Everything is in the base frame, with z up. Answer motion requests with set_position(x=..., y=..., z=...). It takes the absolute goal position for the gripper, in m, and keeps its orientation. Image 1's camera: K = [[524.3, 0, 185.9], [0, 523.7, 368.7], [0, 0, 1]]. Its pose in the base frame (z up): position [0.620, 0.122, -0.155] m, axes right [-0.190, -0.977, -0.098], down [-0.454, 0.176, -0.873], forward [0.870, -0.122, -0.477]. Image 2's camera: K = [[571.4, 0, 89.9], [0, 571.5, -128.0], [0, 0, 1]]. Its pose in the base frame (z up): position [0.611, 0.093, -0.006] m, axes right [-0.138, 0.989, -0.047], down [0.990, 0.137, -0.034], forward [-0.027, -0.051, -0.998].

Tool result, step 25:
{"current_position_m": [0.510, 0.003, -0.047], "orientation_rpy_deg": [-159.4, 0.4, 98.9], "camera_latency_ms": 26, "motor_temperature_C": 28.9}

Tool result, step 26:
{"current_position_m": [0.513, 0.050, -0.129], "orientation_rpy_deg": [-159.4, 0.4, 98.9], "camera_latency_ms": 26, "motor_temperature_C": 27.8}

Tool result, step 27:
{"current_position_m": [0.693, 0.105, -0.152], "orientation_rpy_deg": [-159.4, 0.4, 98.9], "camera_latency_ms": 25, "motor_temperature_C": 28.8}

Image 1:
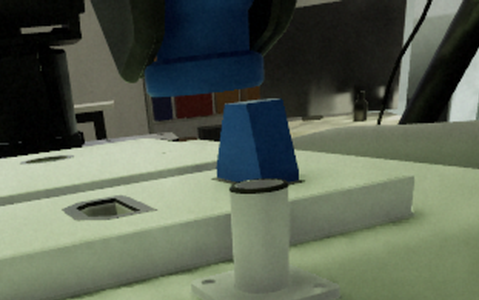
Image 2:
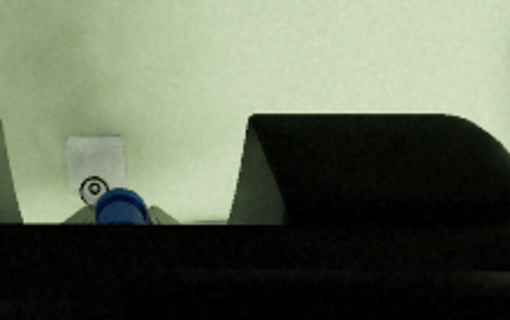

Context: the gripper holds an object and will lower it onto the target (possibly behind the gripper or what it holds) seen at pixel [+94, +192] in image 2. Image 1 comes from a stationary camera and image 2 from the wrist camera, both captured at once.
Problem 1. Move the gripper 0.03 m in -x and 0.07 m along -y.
set_position(x=0.663, y=0.035, z=-0.152)
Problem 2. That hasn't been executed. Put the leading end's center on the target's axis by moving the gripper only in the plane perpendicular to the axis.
set_position(x=0.695, y=0.098, z=-0.152)
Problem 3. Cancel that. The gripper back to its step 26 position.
set_position(x=0.513, y=0.050, z=-0.129)
